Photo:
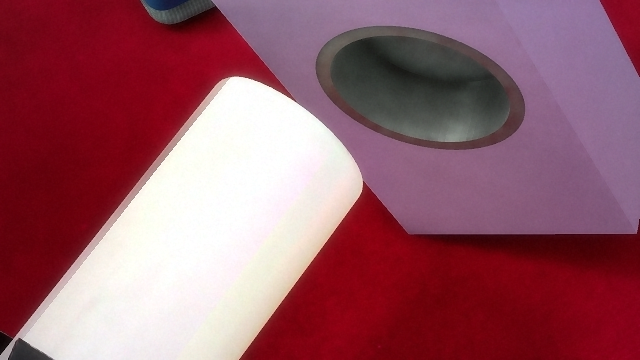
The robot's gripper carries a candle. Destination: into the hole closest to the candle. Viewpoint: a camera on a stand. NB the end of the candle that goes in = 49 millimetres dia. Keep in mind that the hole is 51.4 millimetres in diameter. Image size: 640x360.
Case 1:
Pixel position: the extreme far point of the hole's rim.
[402, 134]

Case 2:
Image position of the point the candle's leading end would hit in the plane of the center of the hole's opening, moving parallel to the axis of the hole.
[315, 62]

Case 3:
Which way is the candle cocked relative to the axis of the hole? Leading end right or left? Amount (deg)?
18.5° right

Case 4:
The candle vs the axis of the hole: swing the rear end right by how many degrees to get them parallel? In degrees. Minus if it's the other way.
18.5

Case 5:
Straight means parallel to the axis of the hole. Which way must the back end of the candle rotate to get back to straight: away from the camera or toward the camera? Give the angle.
Toward the camera, 5.8°

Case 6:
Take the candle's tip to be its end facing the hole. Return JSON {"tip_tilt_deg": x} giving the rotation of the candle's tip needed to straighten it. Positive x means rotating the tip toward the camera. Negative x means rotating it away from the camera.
{"tip_tilt_deg": -5.8}

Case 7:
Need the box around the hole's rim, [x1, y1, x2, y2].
[330, 35, 509, 141]

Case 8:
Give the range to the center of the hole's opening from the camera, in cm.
38.6 cm

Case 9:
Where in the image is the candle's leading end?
[291, 136]

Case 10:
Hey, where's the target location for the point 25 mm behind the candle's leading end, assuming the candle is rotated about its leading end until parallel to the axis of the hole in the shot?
[265, 216]

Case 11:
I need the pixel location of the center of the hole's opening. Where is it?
[419, 91]

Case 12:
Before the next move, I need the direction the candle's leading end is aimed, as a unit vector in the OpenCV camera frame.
[0.56, -0.75, 0.34]

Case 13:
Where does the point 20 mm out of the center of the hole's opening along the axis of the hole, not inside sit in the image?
[402, 152]

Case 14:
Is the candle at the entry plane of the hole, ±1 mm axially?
no
